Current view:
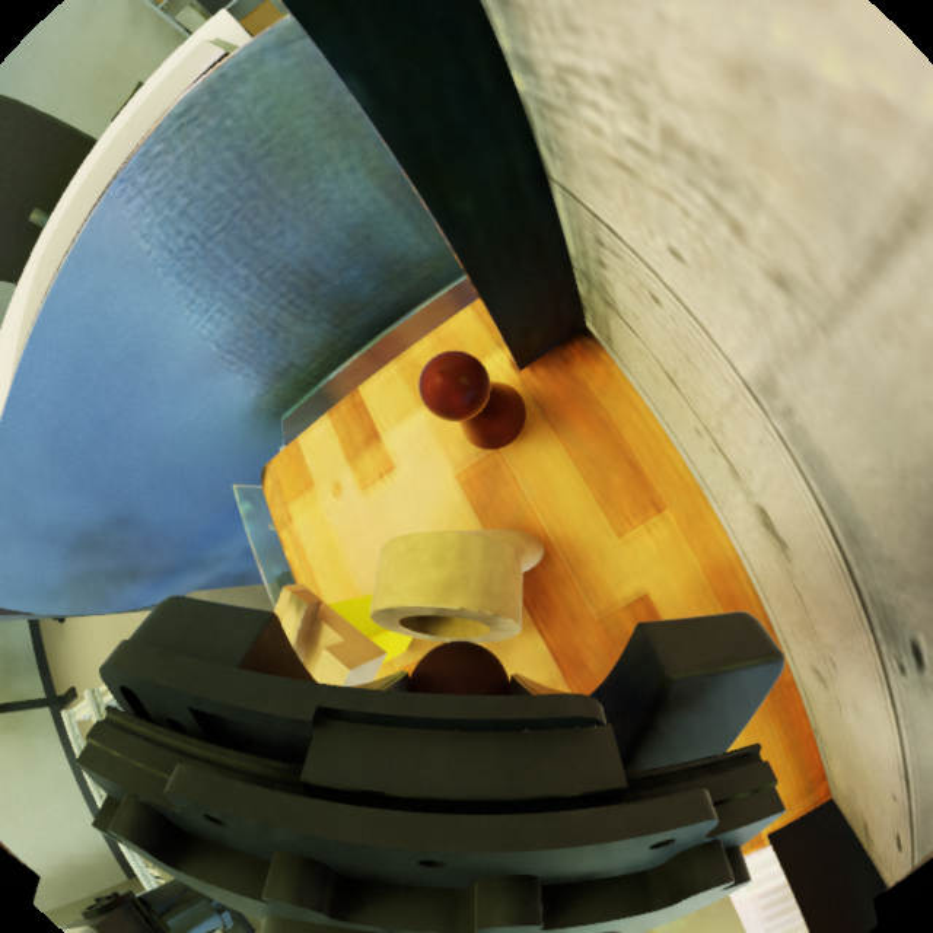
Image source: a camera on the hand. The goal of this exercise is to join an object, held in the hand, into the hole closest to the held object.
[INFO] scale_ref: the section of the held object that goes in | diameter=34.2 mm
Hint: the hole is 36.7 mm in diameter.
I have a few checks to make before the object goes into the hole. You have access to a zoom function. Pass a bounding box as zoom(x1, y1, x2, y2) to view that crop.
zoom(380, 550, 620, 790)
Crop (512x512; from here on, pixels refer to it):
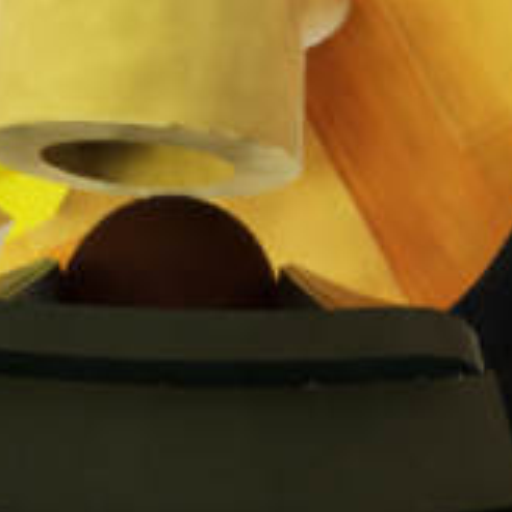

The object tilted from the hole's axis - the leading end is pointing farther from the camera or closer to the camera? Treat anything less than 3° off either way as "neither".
neither

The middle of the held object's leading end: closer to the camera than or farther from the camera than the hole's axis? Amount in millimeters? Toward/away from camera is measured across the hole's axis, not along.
Hard to tell from this view: somewhere between 8.0 mm closer and 4.0 mm farther. A closer look or another angle would help.

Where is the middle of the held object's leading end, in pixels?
(178,196)

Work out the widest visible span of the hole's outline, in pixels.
198

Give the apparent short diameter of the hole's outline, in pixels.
44

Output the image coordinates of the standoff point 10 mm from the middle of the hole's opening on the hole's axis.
(133,217)

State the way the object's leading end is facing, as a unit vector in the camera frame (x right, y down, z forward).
[0.08, -0.82, 0.57]

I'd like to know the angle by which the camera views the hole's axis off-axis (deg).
77

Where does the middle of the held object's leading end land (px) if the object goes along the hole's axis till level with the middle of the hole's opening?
(181,165)

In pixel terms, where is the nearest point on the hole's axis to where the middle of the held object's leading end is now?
(134,196)
